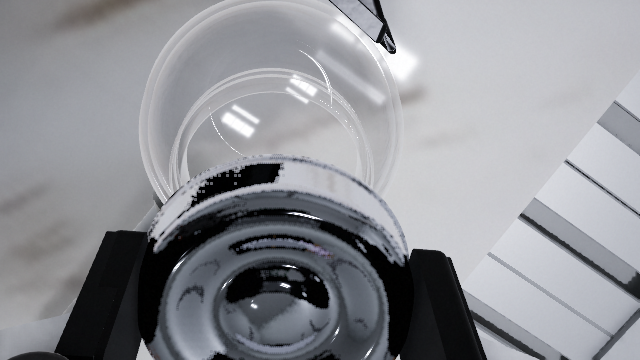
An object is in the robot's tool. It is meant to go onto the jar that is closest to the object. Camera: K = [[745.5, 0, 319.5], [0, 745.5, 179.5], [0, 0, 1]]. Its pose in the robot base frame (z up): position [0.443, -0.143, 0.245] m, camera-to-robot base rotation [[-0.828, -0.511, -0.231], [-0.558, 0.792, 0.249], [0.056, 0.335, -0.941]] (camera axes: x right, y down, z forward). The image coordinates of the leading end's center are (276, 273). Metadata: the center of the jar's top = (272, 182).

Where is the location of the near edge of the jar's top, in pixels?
(272, 81)
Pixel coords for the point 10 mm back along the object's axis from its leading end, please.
(276, 303)
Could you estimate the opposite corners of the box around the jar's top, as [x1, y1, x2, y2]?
[171, 84, 371, 272]
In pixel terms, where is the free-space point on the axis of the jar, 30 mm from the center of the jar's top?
(271, 233)
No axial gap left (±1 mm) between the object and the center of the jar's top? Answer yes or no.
no
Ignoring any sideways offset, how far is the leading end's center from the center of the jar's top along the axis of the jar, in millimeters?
32 mm
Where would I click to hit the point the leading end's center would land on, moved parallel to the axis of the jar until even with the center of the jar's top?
(276, 213)
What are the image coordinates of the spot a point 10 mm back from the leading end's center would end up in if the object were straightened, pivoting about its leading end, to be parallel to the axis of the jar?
(276, 297)
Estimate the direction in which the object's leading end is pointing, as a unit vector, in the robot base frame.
[0.06, -0.11, -0.99]
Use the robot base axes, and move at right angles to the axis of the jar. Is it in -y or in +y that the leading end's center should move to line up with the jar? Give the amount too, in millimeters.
6 mm -y
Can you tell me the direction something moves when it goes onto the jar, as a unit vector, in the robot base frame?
[0.00, 0.00, -1.00]
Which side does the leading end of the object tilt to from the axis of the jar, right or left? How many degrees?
0.2 degrees right
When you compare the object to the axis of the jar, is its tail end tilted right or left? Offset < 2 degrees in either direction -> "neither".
neither
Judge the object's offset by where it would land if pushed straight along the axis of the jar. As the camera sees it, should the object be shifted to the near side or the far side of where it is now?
the near side
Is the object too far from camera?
Yes
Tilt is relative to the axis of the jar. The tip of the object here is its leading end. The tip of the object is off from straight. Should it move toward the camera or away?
away
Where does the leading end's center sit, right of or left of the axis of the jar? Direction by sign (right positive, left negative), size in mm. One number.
1
